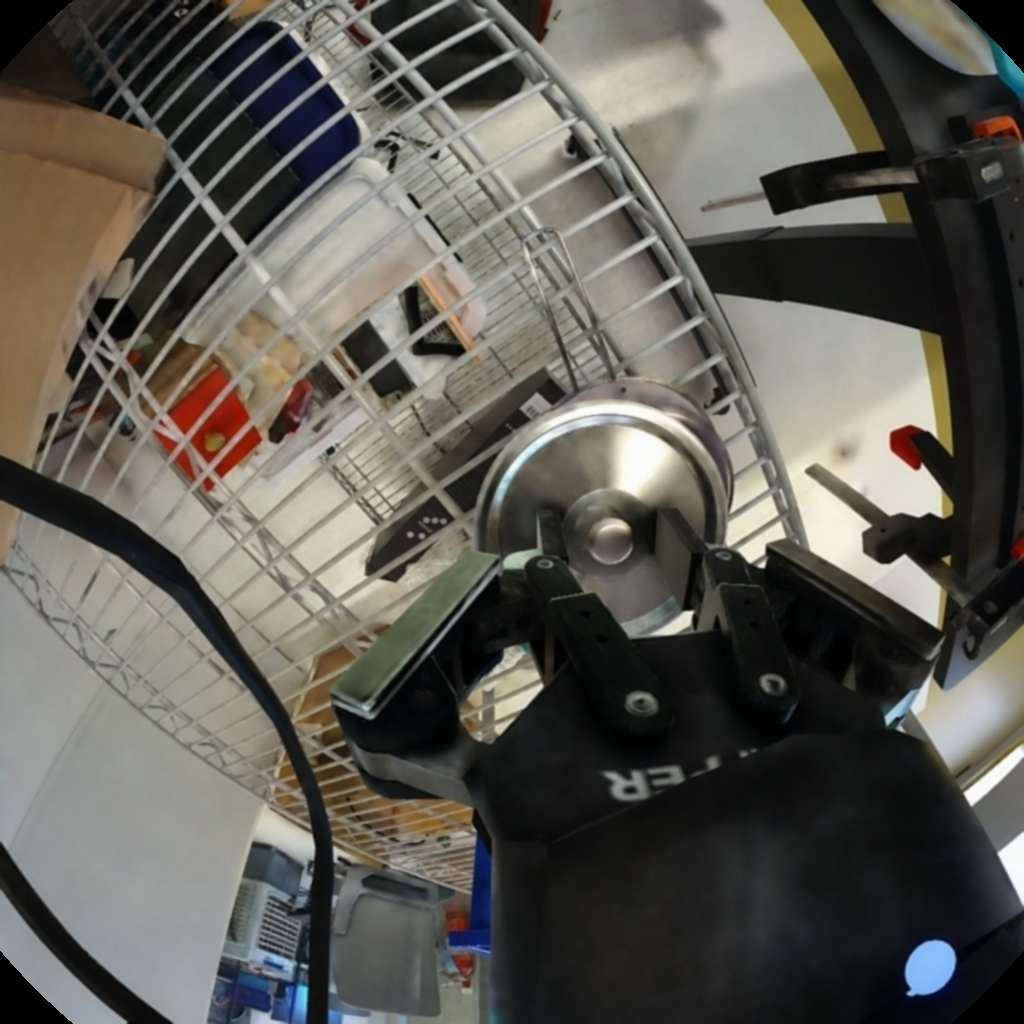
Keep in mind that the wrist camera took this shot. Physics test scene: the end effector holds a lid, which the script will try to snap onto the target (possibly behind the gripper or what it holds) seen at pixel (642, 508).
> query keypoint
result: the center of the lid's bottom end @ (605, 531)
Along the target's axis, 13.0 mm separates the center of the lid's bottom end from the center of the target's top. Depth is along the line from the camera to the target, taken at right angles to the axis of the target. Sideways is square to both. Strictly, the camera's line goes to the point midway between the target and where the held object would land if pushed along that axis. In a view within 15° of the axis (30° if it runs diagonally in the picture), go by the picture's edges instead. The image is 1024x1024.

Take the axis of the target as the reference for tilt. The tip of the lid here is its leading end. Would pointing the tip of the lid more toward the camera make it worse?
No
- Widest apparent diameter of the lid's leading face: 219 px
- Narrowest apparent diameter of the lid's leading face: 205 px
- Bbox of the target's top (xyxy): [539, 409, 733, 590]
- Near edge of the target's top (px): (600, 421)
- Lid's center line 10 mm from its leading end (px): (610, 540)
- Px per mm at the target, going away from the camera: 2.1
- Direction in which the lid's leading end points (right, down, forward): [0.01, -0.27, 0.96]
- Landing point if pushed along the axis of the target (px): (598, 515)
